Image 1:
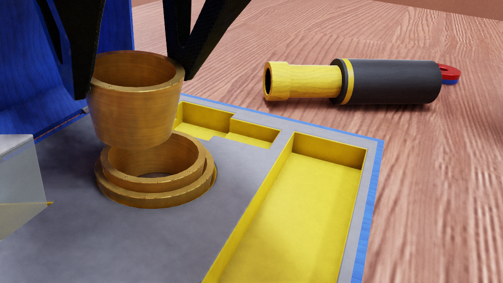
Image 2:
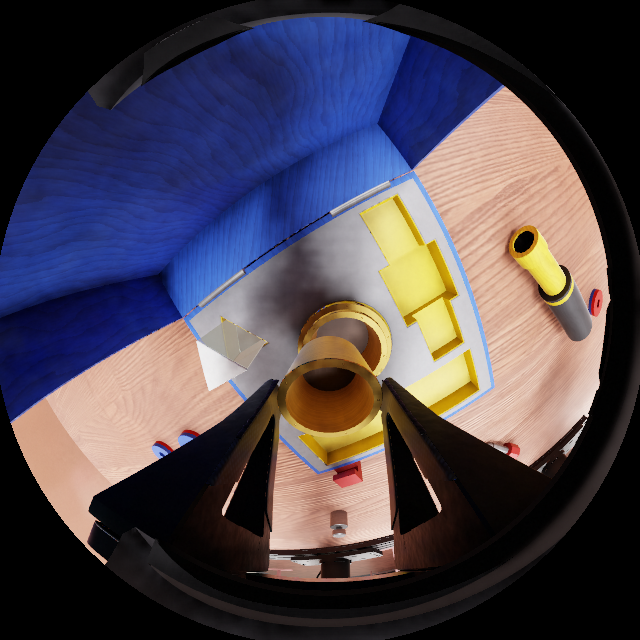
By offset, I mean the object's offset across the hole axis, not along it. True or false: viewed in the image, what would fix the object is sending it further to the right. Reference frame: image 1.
True

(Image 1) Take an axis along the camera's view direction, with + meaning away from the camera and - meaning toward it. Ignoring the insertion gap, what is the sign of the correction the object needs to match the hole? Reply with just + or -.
+

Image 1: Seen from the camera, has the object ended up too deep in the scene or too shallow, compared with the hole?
Too shallow

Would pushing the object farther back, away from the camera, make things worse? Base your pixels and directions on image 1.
No

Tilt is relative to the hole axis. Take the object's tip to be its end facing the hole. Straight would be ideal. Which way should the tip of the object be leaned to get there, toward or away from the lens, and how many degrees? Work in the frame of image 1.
Toward the lens, 3.0°

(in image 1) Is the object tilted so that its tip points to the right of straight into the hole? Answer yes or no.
no

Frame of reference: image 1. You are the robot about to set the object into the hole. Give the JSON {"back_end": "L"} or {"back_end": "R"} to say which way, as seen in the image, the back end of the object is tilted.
{"back_end": "R"}

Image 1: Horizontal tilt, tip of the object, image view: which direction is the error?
Left
